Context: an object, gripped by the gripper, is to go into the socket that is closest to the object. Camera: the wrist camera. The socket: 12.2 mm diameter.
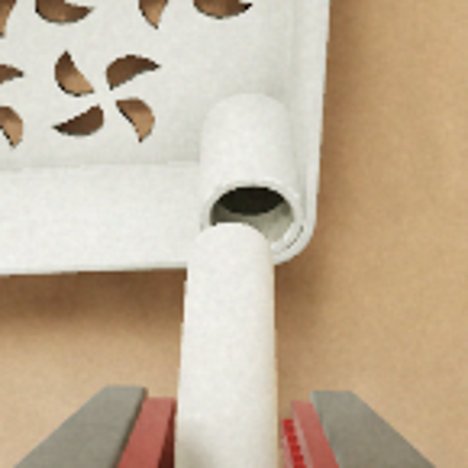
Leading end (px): [230, 256]
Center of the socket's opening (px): [251, 219]
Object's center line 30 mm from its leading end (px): [227, 393]
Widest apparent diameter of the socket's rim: 82 px
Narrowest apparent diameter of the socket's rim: 62 px
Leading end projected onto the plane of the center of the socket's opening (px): [230, 220]
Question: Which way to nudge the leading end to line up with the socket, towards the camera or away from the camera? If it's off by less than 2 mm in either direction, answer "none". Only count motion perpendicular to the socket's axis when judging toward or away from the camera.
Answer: none
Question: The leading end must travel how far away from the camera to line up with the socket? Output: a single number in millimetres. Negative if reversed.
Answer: -0.2
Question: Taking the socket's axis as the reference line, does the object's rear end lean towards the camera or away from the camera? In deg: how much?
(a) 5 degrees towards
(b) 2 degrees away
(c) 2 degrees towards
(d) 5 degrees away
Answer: a
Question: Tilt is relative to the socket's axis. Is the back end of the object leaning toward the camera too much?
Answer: Yes
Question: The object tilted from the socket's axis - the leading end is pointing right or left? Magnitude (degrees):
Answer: Right, 1 degree
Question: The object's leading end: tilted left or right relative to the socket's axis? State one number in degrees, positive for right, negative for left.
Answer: 1
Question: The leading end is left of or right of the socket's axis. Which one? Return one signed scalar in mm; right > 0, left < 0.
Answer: -3.2
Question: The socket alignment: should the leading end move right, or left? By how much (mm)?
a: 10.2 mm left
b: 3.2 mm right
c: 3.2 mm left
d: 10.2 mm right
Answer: b
